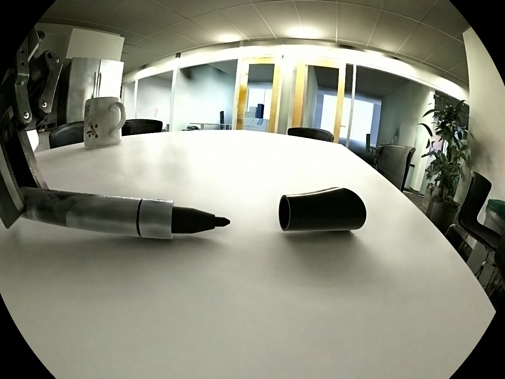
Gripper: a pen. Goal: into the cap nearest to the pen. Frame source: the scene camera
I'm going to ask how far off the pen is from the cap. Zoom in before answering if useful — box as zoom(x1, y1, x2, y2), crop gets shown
zoom(160, 120, 350, 310)
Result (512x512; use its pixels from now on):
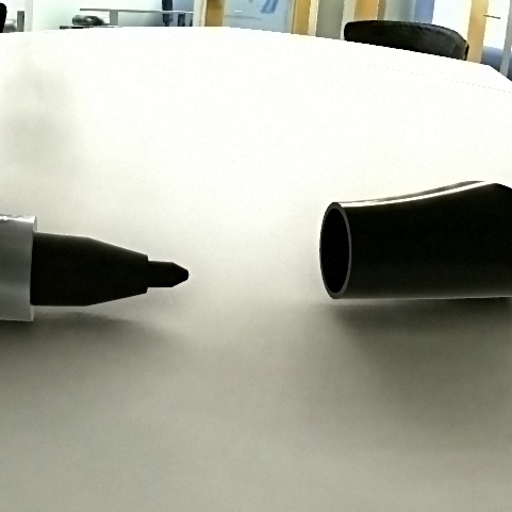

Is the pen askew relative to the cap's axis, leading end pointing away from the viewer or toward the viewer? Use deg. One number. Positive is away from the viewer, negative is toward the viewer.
+11

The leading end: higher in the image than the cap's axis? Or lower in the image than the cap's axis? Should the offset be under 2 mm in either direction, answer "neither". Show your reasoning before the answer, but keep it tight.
Leading end at (189, 274), cap at (334, 250)
Gap along the axis ≈ 22.9 mm
Pushed straight in, it lands at (330, 273)
Its miss has a component of 22.6 px toward the bottom of the picture
Scale that way ≈ 6.19 px/mm
Offset = 22.6 / 6.19 = 3.7 mm
=> lower

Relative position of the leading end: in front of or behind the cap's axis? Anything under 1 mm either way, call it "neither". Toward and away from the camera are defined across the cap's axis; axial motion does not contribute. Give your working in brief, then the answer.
Leading end at (189, 274), cap at (334, 250)
Gap along the axis ≈ 22.9 mm
Pushed straight in, it lands at (330, 273)
Its miss has a component of 3.8 px away from the viewer
Scale that way ≈ 1.99 px/mm
Offset = 3.8 / 1.99 = 1.9 mm
=> behind

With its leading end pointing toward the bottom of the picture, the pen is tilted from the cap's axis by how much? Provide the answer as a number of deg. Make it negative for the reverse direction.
+1

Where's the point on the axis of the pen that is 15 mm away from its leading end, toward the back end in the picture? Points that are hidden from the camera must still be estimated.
(91, 271)

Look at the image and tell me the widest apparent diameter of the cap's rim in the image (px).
85

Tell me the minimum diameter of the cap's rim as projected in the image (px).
28

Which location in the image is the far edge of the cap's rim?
(321, 251)

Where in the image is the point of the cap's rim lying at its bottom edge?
(334, 293)

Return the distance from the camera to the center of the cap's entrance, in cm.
8.1 cm

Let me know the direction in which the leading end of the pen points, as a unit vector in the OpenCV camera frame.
[0.94, 0.07, 0.34]

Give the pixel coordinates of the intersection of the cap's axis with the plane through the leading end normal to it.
(189, 251)
